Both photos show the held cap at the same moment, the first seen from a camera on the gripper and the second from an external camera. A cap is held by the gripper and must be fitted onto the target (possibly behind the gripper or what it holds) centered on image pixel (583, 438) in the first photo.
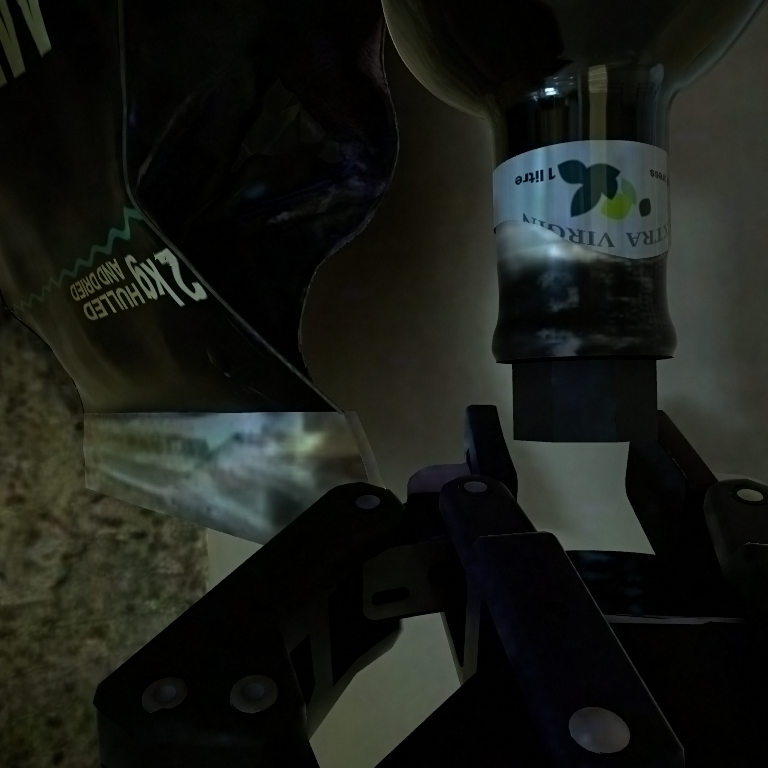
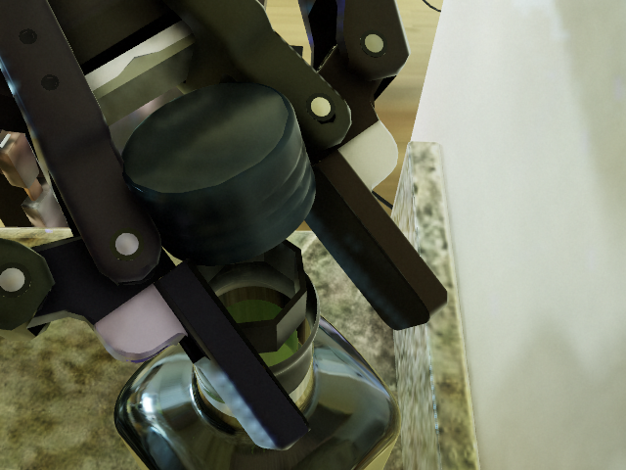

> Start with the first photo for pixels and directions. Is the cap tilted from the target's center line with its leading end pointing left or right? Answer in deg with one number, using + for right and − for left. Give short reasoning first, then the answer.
Leading end at (596, 564)
10 mm back along its center line: (598, 622)
If it were straight, that would be at (597, 620)
The difference has a component of 1.0 px right
At about 5.83 px/mm, that's 1.0 / 5.83 = 0.2 mm
Its rear end leans asin(0.2 / 10) = 1° that way, so its leading end points left
So: -1
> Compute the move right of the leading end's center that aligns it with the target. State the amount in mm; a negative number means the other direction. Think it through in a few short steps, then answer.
Leading end at (596, 564), target at (583, 438)
Gap along the axis ≈ 22.8 mm
Pushed straight on, it lands at (593, 439)
Its miss has a component of 9.6 px right
Scale that way ≈ 5.62 px/mm
Offset = 9.6 / 5.62 = 1.7 mm
So: -1.7
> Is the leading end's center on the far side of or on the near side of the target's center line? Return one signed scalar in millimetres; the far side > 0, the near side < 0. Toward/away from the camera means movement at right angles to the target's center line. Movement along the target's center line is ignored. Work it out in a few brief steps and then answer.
The first photo: leading end at (596, 564), target at (583, 438)
The second photo: leading end at (235, 203), target at (246, 275)
Let g be the gap along the axis, d the offset away from the first photo's camera, and s the offset to the right in the first photo
s ≈ 1.7 mm
In the first photo it looks 22.9 mm out along the axis: 1.0 g - 0.06 d = 22.9
In the second photo it looks -1.1 mm across the axis (right is positive): 0.72 d + 0.69 s = -1.1
Solving: g = 22.7 mm, d = -3.2 mm
So: -3.2
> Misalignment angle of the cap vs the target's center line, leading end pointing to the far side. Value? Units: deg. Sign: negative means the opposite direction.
21
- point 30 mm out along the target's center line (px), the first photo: (587, 599)
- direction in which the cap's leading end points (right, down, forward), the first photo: [0.06, -0.93, 0.36]
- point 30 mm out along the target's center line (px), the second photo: (240, 196)
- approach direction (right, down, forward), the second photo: [-0.04, 0.53, 0.85]
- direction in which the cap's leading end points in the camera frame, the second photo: [0.24, 0.69, 0.68]
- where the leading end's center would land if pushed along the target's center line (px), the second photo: (240, 262)
